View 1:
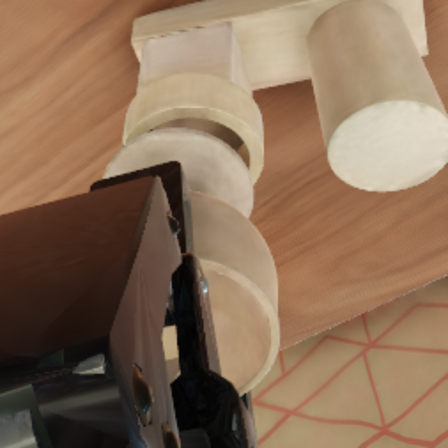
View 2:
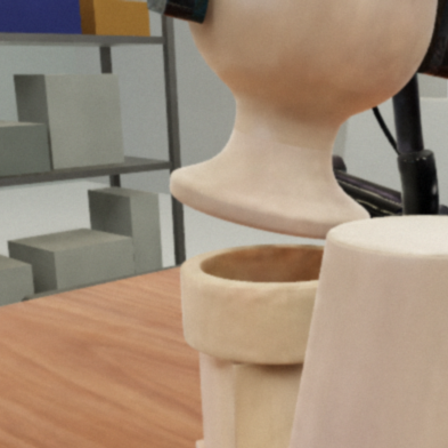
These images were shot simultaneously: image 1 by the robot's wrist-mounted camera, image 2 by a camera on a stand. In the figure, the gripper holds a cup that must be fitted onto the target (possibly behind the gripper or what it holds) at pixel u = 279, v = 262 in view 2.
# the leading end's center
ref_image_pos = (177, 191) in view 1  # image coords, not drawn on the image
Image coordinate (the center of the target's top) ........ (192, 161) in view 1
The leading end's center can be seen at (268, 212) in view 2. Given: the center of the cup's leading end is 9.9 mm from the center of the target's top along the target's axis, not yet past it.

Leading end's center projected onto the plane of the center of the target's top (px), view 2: (269, 259)
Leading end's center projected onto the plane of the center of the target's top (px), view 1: (178, 165)
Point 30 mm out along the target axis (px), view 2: (276, 112)

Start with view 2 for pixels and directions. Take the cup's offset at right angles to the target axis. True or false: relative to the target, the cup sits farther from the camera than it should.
True

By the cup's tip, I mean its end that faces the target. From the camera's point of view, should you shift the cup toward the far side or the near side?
The near side
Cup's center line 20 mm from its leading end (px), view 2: (288, 115)
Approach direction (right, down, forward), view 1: [0.03, -0.71, 0.70]
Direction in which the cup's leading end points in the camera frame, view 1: [0.00, -0.54, 0.84]
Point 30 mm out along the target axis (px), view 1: (188, 243)

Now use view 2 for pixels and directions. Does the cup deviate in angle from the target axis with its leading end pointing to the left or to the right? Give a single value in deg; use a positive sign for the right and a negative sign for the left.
-13

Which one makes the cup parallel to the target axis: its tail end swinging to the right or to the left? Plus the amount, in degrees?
13° left

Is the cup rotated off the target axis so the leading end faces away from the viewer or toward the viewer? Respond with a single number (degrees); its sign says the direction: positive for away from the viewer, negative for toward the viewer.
+1

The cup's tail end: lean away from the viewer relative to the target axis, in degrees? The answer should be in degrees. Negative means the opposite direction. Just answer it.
-1
